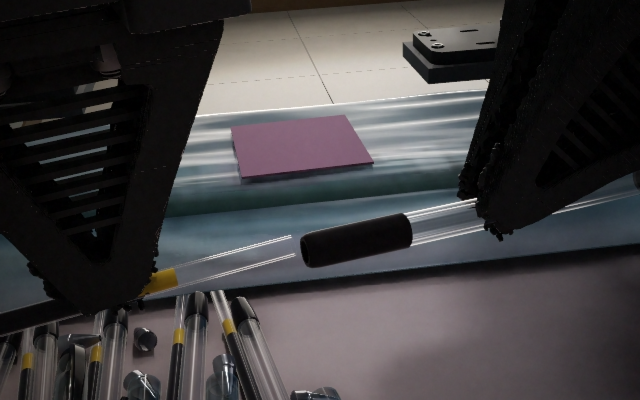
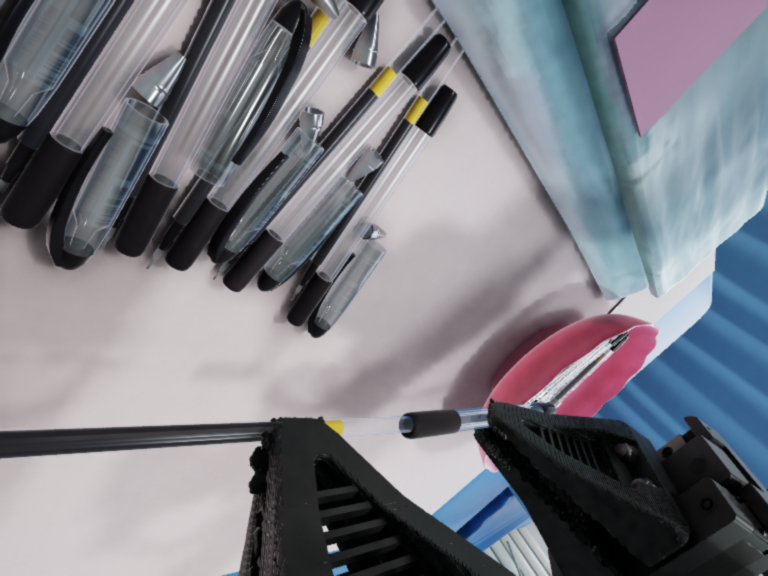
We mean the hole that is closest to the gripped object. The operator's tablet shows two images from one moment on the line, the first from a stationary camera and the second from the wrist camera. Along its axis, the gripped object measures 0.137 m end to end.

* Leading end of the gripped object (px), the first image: [292, 245]
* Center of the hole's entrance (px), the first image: [305, 251]
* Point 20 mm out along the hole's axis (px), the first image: [230, 272]
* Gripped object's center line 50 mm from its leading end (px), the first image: [98, 298]
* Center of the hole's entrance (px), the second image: [406, 426]
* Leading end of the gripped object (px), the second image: [408, 424]
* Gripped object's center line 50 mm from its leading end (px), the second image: [284, 430]
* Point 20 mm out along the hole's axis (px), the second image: [365, 428]
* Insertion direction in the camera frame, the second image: [0.72, 0.17, 0.67]
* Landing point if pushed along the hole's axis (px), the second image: [412, 423]
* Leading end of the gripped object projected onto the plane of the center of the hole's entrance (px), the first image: [301, 243]

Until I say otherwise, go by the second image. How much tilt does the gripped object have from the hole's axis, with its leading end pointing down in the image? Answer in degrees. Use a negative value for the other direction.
0

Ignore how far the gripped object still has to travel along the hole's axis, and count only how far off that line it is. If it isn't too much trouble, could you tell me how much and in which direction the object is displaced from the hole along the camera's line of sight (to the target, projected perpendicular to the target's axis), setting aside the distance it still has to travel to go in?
2.9 mm toward the camera

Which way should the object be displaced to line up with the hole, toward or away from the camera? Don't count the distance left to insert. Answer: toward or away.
away
